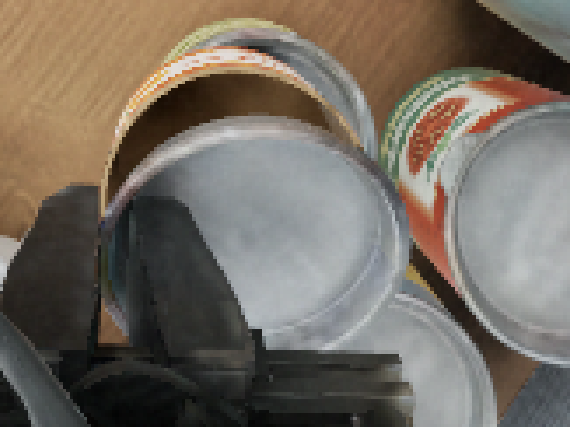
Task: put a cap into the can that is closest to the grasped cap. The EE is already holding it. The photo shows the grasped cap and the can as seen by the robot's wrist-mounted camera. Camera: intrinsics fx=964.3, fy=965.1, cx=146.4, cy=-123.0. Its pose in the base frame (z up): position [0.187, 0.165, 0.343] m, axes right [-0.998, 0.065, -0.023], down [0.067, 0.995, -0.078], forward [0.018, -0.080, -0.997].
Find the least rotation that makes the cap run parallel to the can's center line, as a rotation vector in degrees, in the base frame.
[27, 3, 0]
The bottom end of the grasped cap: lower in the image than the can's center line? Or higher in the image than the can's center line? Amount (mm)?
0.5 mm lower
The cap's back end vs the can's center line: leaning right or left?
right
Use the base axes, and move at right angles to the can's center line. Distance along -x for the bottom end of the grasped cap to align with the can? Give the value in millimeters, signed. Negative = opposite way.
-0.7
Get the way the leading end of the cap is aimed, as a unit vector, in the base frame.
[0.05, -0.45, -0.89]
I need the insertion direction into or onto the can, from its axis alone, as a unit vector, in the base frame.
[0.00, 0.00, -1.00]
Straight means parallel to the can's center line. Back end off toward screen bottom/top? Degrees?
Toward screen bottom, 27°
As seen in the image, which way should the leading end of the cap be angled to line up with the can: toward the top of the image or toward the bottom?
bottom
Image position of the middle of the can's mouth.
(238, 205)
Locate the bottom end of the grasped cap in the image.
(247, 228)
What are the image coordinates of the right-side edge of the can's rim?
(373, 206)
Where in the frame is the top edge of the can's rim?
(237, 69)
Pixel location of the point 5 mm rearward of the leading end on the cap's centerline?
(251, 245)
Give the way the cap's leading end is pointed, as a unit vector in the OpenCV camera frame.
[-0.06, -0.38, 0.92]
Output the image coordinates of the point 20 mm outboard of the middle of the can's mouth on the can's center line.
(244, 229)
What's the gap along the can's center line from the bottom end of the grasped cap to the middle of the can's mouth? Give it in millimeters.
Unclear when looking along the axis: roughly 0 to 24 mm. A look from the side would settle it.
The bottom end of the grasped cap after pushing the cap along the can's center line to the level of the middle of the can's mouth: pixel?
(241, 207)
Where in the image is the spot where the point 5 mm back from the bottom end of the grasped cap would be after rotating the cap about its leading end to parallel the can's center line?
(249, 235)
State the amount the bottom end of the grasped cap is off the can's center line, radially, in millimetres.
0.9
